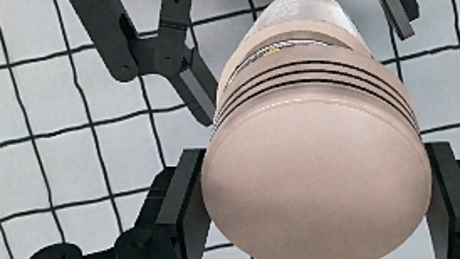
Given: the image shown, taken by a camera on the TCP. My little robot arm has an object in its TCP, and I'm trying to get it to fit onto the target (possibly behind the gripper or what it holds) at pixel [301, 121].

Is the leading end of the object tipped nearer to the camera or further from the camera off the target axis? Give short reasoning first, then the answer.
If it were straight, the object would be seen about 17° from end-on
It's seen about 37° from end-on
Its back end leans 37 - 17 = 20° further from the camera, so its leading end points nearer to the camera
Final answer: nearer
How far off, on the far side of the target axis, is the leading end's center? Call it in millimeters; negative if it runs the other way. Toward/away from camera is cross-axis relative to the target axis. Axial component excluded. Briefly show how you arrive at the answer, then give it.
Leading end at (315, 134), target at (301, 121)
Gap along the axis ≈ 13.1 mm
Pushed straight on, it lands at (315, 122)
Its miss has a component of 0.9 px further from the camera
Scale that way ≈ 2.93 px/mm
Offset = 0.9 / 2.93 = 0.3 mm
Final answer: 0.3
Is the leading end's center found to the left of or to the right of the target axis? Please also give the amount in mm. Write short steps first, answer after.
Leading end at (315, 134), target at (301, 121)
Gap along the axis ≈ 13.1 mm
Pushed straight on, it lands at (315, 122)
Its miss has a component of 14.0 px to the right
Scale that way ≈ 3.03 px/mm
Offset = 14.0 / 3.03 = 4.6 mm
Final answer: 4.6 mm right
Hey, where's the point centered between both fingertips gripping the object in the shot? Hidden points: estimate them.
(315, 175)
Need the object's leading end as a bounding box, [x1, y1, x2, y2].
[213, 44, 418, 210]
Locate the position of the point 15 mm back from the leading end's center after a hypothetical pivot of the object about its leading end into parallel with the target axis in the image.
(315, 149)
